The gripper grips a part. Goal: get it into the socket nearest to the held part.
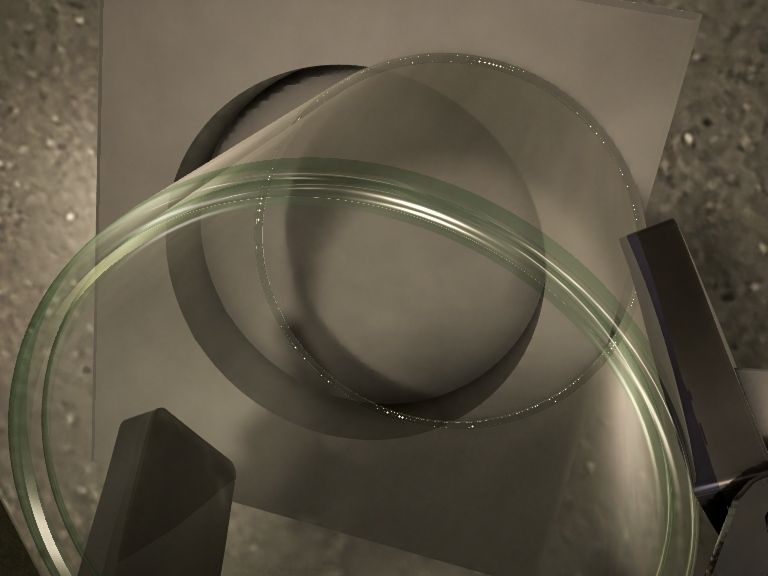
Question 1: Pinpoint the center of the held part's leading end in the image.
(442, 254)
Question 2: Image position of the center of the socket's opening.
(345, 267)
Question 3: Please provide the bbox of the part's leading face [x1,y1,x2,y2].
[257, 52, 644, 424]
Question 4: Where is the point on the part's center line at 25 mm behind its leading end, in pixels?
(422, 298)
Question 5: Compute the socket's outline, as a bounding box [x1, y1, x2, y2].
[165, 66, 545, 440]
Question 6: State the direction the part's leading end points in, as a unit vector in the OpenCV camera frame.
[0.21, -0.35, 0.91]
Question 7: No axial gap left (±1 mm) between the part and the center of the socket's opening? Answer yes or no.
yes
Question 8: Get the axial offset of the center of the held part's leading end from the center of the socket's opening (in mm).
0.7
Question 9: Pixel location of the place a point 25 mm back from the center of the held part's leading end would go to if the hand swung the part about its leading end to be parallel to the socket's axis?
(419, 296)
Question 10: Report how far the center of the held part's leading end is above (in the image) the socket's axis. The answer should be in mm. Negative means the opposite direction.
4.7
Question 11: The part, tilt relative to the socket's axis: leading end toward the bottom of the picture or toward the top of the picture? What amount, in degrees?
1° up
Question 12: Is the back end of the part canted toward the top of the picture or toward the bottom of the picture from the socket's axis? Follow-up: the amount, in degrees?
1° down
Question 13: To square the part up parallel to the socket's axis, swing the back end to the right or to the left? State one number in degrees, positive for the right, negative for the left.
-1
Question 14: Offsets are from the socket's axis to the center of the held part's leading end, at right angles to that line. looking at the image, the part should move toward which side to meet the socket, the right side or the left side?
the left side
